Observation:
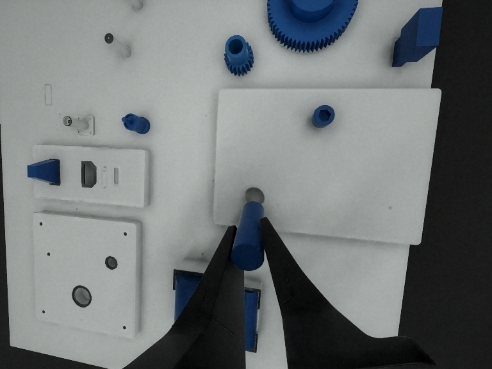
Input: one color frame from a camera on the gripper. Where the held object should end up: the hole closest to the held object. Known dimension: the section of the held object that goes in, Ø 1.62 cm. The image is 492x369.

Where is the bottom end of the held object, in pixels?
[253, 211]

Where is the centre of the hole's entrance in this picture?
[253, 198]

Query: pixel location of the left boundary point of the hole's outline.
[242, 197]

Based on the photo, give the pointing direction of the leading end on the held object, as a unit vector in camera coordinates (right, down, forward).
[0.10, -0.31, 0.94]

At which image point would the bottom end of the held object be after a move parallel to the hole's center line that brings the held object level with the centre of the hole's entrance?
[254, 208]

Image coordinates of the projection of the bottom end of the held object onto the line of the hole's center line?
[251, 199]

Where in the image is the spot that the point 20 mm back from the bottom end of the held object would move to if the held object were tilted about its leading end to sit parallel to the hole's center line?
[249, 217]

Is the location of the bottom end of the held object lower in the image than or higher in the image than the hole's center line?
Lower

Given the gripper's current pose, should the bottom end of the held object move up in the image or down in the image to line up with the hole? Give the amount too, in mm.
Up, 8.3 mm

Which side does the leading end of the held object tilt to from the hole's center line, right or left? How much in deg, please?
Left, 3°

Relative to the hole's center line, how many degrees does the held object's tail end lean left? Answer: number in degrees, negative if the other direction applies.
-3

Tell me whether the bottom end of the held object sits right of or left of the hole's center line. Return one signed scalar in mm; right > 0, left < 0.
1.0

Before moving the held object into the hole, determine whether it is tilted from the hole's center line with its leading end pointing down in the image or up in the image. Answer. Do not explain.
Up
